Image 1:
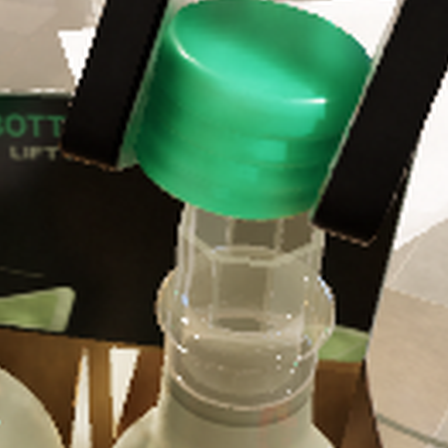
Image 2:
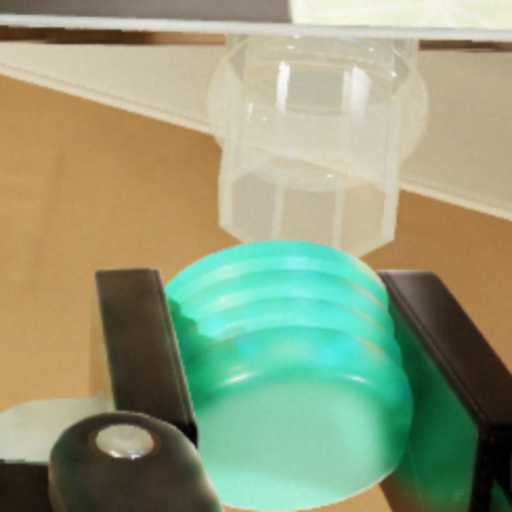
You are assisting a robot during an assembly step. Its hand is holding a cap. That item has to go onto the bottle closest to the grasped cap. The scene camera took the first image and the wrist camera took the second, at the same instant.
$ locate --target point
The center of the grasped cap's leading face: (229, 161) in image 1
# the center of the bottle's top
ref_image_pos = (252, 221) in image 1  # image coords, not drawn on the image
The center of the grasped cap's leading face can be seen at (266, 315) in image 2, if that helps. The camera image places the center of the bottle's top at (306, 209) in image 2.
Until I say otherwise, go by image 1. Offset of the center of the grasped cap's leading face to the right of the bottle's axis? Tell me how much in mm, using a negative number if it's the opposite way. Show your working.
Leading end at (229, 161), bottle at (252, 221)
Gap along the axis ≈ 12.2 mm
Pushed straight on, it lands at (224, 236)
Its miss has a component of 26.9 px to the left
Scale that way ≈ 7.5 px/mm
Offset = 26.9 / 7.5 = 3.6 mm
So: -3.6
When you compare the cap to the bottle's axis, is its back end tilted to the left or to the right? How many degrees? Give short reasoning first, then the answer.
Leading end at (229, 161)
10 mm back along its center line: (252, 93)
If it were straight, that would be at (235, 91)
The difference has a component of 17.8 px to the right
At about 8.49 px/mm, that's 17.8 / 8.49 = 2.1 mm
Its back end leans asin(2.1 / 10) = 12° that way, so its leading end points to the left
So: Right, 12 degrees
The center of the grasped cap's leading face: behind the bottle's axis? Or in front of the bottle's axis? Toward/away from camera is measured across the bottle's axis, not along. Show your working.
Image 1: leading end at (229, 161), bottle at (252, 221)
Image 2: leading end at (266, 315), bottle at (306, 209)
Let g be the gap along the axis, d the offset away from image 1's camera, and s the offset to the right in image 1
s ≈ -3.6 mm
In image 1 it looks 7.5 mm out along the axis: 0.8 g + 0.59 d + 0.01 s = 7.5
In image 2 it looks 11.8 mm out along the axis: 0.75 g - 0.66 d - 0.06 s = 11.8
Solving: g = 12.2 mm, d = -3.7 mm
So: In front
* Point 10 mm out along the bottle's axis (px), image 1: (258, 160)
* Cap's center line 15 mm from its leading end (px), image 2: (286, 432)
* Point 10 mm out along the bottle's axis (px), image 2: (300, 279)
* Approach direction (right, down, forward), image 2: [0.21, -0.71, 0.67]
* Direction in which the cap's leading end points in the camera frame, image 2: [0.01, -0.70, 0.72]
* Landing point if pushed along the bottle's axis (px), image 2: (275, 230)
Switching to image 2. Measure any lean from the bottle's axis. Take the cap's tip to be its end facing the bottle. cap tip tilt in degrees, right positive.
-12
